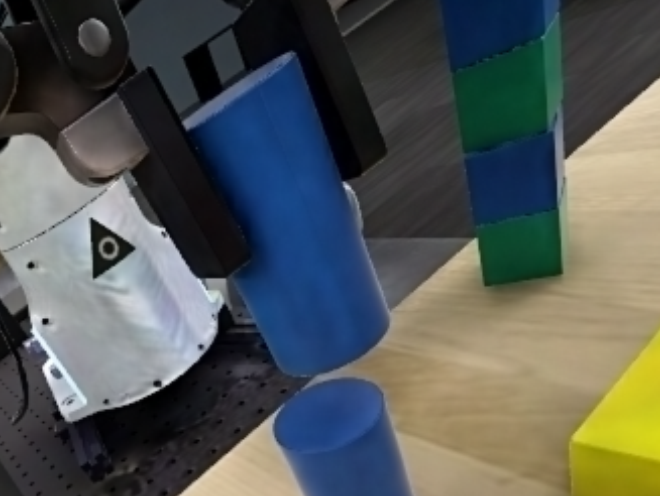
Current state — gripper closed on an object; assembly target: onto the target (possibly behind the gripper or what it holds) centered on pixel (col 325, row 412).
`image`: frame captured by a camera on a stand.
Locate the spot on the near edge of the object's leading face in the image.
(343, 368)

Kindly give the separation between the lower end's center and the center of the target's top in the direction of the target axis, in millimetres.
14.7 mm

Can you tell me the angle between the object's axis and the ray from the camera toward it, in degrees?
61 deg

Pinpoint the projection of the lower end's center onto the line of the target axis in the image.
(308, 368)

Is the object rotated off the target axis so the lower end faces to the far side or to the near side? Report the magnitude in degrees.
near side, 2 deg

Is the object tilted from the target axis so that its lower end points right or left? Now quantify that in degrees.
right, 4 deg

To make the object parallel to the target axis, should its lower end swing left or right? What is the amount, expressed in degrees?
left, 4 deg

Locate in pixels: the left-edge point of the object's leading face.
(277, 365)

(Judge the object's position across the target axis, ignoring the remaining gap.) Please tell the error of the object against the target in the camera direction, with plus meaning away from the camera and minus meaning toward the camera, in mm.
+8.4 mm

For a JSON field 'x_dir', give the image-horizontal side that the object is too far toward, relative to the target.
right

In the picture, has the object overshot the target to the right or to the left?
It has overshot to the right.

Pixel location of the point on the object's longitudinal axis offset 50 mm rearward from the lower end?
(245, 145)
